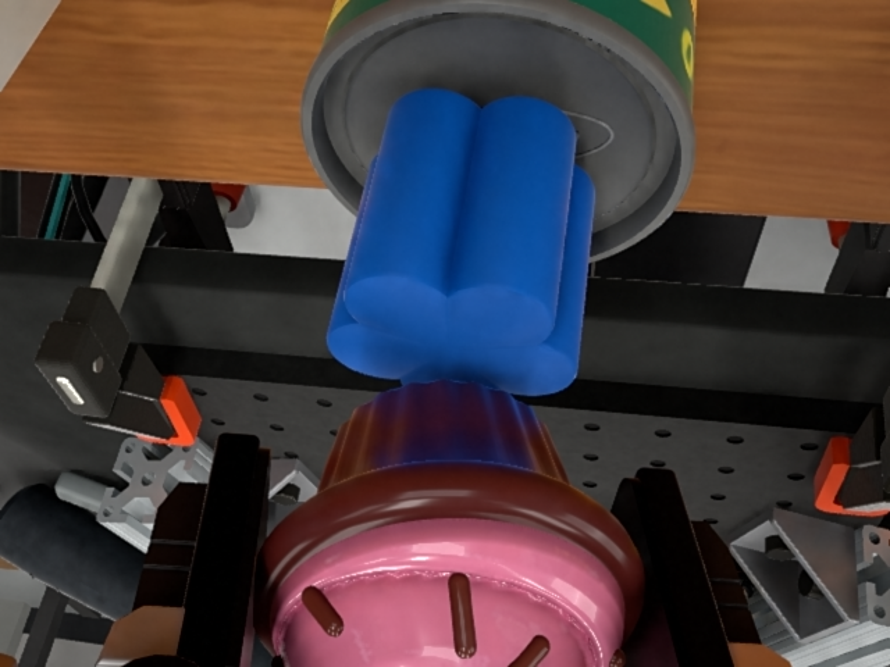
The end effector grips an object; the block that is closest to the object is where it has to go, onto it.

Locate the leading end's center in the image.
[442, 453]
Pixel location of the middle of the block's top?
[449, 350]
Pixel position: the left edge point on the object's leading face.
[330, 446]
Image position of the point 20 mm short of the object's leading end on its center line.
[445, 564]
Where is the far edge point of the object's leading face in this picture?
[434, 521]
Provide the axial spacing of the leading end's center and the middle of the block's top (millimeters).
11.0
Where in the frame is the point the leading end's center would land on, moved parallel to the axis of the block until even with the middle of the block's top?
[452, 389]
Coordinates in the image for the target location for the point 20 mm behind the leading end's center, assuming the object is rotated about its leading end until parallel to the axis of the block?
[420, 581]
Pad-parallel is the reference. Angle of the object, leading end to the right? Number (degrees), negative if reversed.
-0.2
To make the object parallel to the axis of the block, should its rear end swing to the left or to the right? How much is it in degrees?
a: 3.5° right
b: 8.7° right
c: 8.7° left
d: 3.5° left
c
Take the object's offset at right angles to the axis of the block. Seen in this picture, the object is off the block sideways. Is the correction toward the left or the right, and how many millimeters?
Toward the left, 1.5 mm
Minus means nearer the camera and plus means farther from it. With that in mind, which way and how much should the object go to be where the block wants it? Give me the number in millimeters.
-11.7 mm
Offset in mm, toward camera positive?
-11.7 mm
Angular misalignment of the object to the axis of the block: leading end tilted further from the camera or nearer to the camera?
Further
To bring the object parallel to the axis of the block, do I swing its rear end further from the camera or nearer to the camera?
Further
